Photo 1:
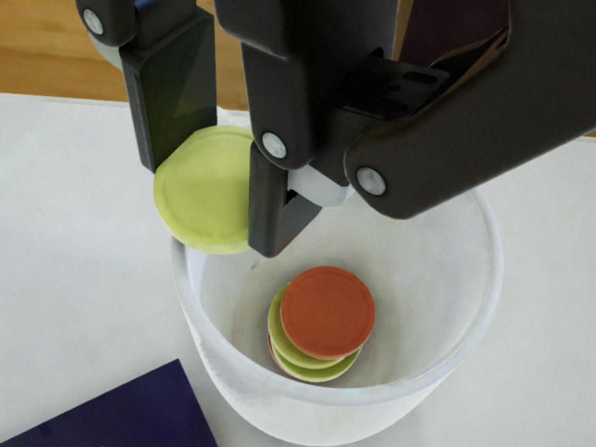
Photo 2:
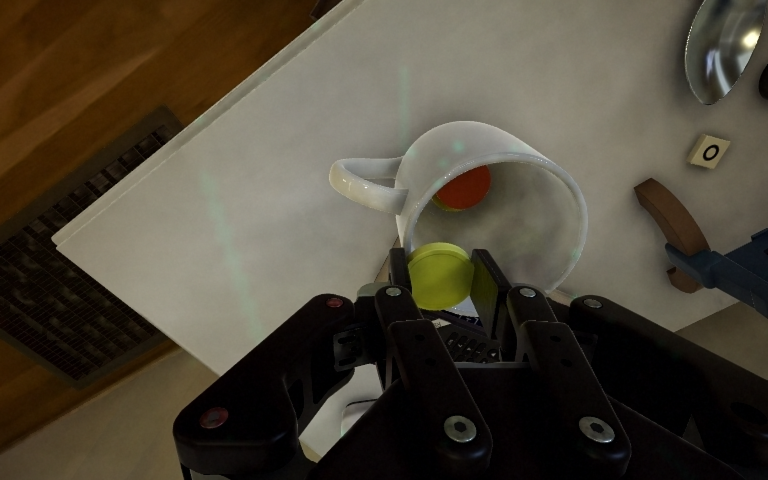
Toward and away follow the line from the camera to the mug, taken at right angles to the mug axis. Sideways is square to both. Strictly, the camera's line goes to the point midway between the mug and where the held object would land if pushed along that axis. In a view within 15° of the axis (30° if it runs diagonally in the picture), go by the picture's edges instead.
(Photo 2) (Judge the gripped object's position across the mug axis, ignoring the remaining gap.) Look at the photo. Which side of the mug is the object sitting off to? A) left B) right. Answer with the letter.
A
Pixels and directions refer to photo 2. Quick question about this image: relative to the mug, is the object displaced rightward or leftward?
It's displaced leftward.
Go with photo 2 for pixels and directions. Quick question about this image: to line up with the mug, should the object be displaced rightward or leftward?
It should be displaced rightward.
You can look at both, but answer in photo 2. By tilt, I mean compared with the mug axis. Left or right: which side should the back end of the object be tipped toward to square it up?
Right
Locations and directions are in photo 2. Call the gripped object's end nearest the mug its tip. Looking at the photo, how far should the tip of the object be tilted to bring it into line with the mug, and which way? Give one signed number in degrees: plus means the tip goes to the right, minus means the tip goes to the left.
-2.7°
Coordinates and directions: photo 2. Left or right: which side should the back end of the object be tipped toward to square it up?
Right
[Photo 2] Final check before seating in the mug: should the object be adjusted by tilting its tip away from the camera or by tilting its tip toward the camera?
It should be adjusted by tilting its tip 2.2° away from the camera.
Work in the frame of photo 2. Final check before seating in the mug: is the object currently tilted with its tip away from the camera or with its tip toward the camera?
It is tilted with its tip 2.2° toward the camera.
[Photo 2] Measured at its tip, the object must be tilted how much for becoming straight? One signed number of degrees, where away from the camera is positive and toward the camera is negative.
+2.2°
